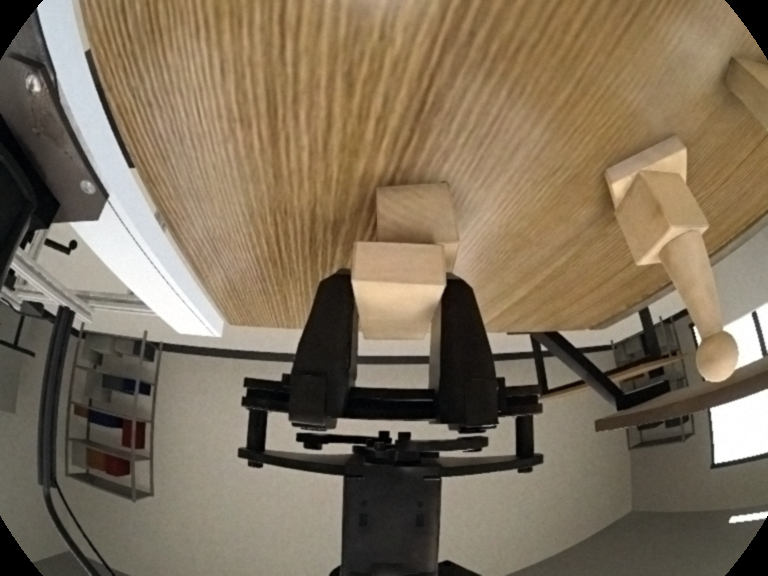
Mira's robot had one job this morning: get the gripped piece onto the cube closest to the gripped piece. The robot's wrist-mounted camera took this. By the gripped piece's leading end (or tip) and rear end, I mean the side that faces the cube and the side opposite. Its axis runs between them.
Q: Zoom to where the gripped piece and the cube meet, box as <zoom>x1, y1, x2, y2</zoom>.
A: <zoom>280, 180, 480, 380</zoom>
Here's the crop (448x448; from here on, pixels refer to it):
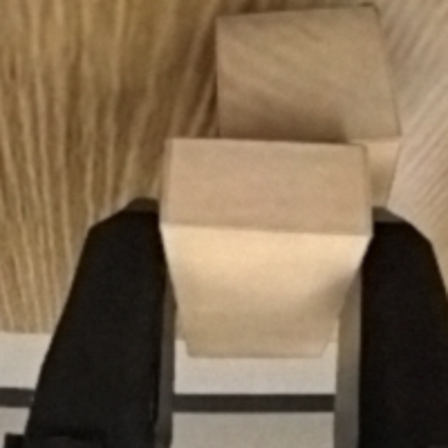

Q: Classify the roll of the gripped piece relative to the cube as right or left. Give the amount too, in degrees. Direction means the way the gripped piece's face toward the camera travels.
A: Right, 5 degrees

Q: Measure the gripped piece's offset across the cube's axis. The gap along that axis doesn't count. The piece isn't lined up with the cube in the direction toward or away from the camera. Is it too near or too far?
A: Too far

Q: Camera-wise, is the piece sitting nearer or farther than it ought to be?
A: farther

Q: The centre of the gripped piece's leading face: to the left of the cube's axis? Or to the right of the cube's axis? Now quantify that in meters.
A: Left, 0.010 m

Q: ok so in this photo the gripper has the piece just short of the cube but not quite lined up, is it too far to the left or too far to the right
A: too far to the left

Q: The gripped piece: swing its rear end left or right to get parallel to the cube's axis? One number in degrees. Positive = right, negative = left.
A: 4

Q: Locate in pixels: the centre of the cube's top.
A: (311, 192)

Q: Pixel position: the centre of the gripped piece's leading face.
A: (259, 234)

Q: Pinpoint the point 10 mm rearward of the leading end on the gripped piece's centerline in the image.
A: (259, 286)

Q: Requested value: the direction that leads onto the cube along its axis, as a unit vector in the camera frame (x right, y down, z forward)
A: [-0.04, -0.90, 0.44]

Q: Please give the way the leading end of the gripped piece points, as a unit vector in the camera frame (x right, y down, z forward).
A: [0.03, -0.90, 0.43]

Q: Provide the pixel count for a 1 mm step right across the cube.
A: 5.8

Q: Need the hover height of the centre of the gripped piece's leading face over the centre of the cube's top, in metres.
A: 0.005 m

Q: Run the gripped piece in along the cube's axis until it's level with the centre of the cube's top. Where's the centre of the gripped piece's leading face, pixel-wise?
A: (258, 210)

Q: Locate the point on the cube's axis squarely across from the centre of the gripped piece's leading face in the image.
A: (313, 216)

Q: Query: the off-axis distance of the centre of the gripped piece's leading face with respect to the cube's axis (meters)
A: 0.011 m
